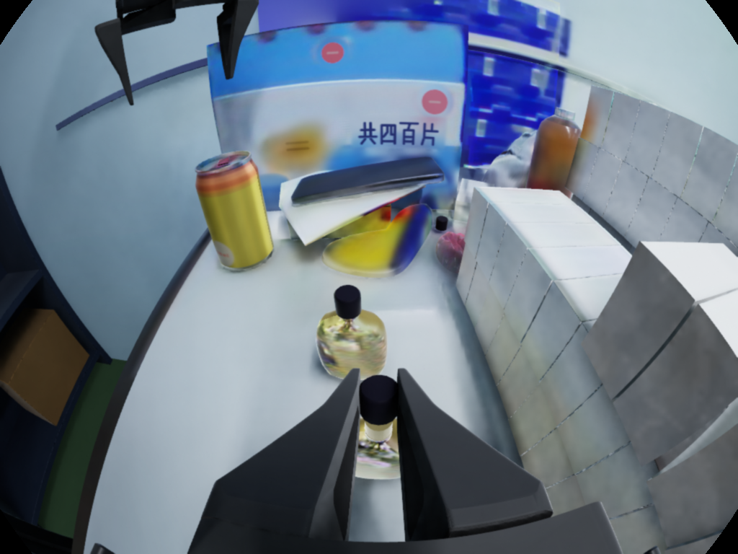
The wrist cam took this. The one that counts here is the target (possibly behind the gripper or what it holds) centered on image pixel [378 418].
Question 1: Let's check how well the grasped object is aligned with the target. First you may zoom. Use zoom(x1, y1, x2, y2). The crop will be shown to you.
zoom(330, 370, 430, 470)
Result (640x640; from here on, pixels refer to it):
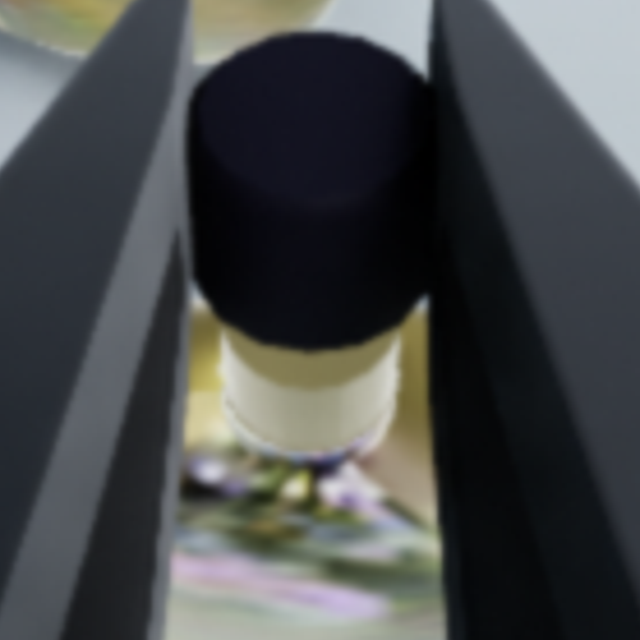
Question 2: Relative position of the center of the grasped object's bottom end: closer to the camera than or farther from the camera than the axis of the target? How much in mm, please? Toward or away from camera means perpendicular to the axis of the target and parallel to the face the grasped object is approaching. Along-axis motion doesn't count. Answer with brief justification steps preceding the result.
Leading end at (312, 259), target at (311, 306)
Gap along the axis ≈ 3.2 mm
Pushed straight on, it lands at (312, 279)
Its miss has a component of 26.9 px farther from the camera
Scale that way ≈ 14.16 px/mm
Offset = 26.9 / 14.16 = 1.9 mm
Answer: 1.9 mm farther
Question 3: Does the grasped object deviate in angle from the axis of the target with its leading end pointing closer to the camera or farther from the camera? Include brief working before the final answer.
If it were straight, the grasped object would be seen about 25° from end-on
It's seen about 38° from end-on
Its rear end leans 38 - 25 = 13° farther from the camera, so its leading end points closer to the camera
Answer: Closer
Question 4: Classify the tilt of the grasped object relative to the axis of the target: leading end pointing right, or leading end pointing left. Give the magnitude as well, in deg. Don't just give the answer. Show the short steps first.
Leading end at (312, 259)
10 mm back along its center line: (314, 156)
If it were straight, that would be at (313, 188)
The difference has a component of 0.0 px left
At about 17.41 px/mm, that's 0.0 / 17.41 = 0.0 mm
Its rear end leans asin(0.0 / 10) = 0° that way
Answer: 0°
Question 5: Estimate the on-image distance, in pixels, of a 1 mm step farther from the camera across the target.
14.2
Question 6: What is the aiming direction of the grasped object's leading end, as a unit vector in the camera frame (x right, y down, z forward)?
[0.01, 0.89, 0.45]
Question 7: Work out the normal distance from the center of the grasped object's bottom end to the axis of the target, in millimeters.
1.9
